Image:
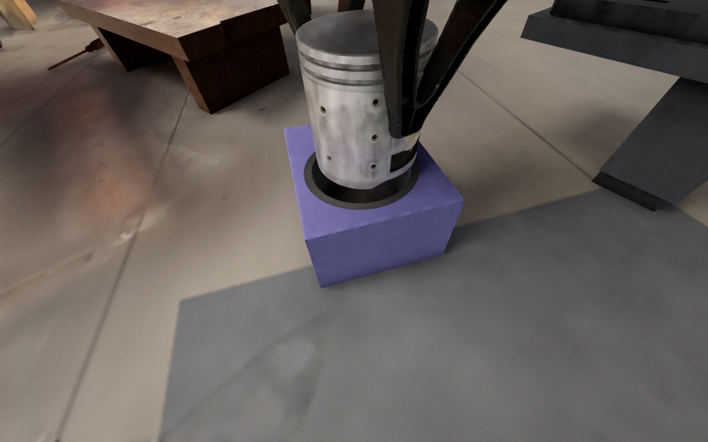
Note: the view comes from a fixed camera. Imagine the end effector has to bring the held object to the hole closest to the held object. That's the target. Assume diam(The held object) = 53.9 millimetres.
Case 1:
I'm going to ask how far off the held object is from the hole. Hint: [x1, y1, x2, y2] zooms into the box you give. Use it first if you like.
[200, 0, 530, 330]
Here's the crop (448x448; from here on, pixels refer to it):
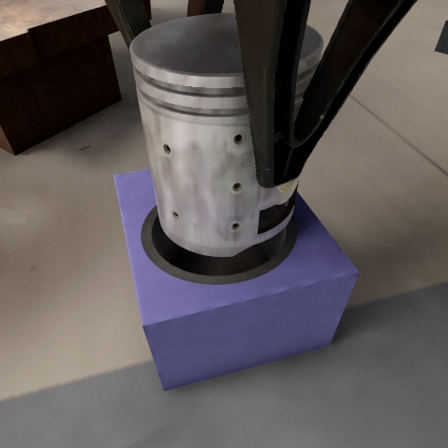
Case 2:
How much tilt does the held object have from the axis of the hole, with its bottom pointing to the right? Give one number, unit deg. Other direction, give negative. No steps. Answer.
-1
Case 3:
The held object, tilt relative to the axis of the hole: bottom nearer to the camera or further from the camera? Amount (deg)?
0°
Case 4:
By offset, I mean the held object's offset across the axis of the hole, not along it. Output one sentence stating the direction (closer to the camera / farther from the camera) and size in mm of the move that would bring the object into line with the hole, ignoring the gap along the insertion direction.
Move it 5.4 mm closer to the camera.
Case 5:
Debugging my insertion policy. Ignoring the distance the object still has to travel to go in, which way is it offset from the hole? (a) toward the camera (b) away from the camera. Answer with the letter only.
b
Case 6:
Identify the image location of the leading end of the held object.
(225, 210)
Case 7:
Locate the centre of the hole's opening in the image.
(218, 226)
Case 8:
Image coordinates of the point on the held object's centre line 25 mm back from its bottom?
(225, 152)
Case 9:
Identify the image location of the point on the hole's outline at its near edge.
(218, 275)
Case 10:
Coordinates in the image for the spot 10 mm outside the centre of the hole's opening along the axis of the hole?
(217, 206)
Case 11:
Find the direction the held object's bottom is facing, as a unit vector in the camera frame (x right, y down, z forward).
[0.03, 0.63, 0.78]
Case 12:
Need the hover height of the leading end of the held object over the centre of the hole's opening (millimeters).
3.8
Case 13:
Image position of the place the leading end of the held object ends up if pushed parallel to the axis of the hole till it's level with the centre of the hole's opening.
(225, 218)
